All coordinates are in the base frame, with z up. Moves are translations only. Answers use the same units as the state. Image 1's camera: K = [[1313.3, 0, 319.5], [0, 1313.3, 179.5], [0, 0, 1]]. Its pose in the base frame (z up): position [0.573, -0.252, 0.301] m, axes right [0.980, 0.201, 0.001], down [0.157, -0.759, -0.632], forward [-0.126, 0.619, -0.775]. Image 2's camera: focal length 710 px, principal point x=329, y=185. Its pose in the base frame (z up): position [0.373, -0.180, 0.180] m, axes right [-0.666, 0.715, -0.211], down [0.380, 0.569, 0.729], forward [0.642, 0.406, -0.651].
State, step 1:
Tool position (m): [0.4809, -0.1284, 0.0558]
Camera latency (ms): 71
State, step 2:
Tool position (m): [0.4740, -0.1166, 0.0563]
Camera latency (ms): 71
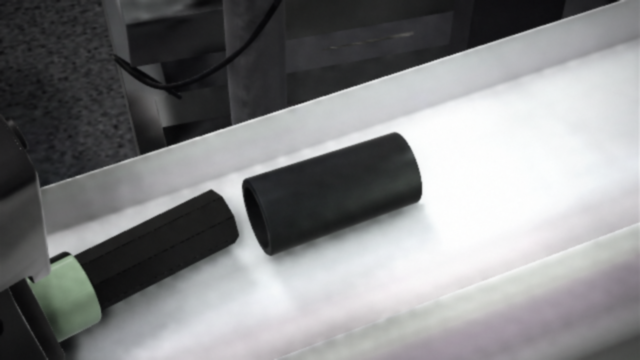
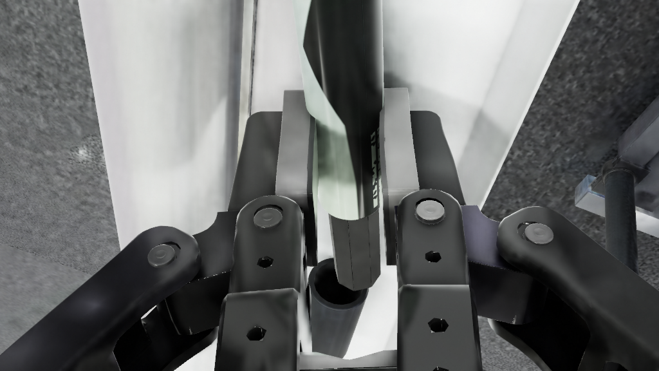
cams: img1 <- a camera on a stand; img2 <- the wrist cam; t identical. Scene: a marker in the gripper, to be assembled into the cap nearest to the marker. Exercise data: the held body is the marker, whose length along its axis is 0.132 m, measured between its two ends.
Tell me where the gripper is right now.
[0.4740, -0.1166, 0.0563]

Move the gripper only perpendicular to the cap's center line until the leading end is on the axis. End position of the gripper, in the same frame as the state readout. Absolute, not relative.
[0.4766, -0.1203, 0.0577]

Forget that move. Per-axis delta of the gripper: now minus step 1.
[-0.0069, 0.0118, 0.0005]

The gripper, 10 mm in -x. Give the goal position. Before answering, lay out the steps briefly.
Now at [0.4740, -0.1166, 0.0563]
Move by [-0.0100, 0.0000, 0.0000]
x: 0.4740 - 0.0100 = 0.4640
y: -0.1166 + 0.0000 = -0.1166
z: 0.0563 + 0.0000 = 0.0563
Final answer: [0.4640, -0.1166, 0.0563]

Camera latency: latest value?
71 ms
